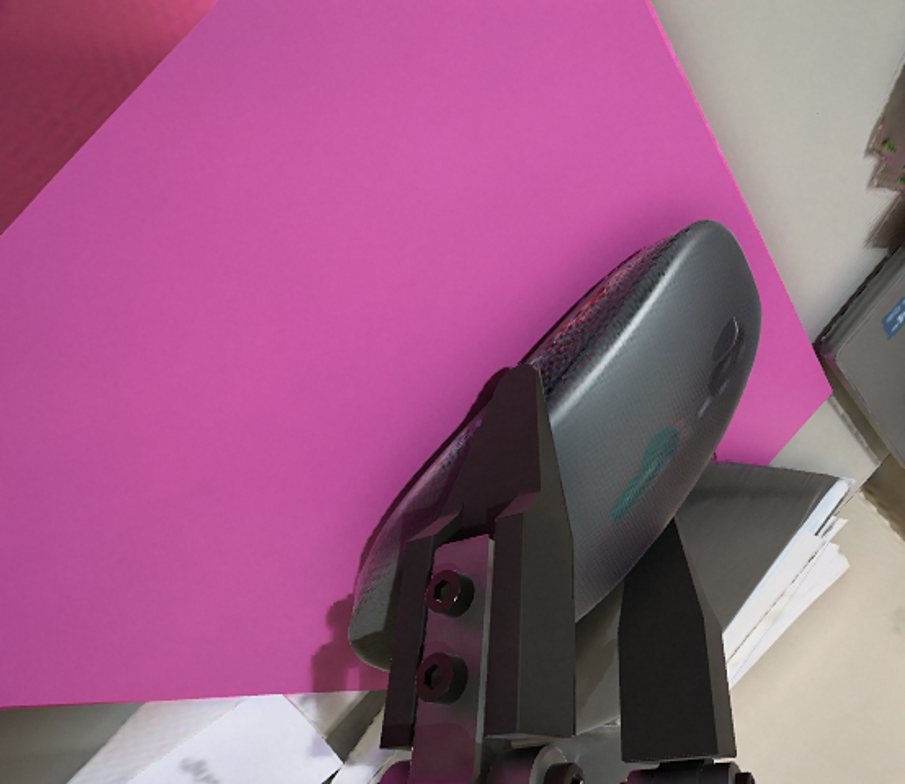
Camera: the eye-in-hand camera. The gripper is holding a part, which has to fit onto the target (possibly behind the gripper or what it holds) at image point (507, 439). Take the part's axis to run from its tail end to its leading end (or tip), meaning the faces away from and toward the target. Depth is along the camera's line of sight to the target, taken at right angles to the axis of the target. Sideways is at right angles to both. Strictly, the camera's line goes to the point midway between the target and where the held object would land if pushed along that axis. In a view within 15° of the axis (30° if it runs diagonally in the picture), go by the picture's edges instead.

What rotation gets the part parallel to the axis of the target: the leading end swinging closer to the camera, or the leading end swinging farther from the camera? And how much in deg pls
Closer, 6.1°
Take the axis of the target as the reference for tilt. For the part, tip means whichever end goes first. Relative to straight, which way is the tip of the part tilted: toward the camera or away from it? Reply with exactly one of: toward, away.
away
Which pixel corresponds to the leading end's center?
[566, 436]
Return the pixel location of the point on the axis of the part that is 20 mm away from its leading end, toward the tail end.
[623, 486]
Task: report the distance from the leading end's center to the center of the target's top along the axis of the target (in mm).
9 mm
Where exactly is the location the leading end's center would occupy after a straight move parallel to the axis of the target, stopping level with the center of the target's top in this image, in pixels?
[545, 413]
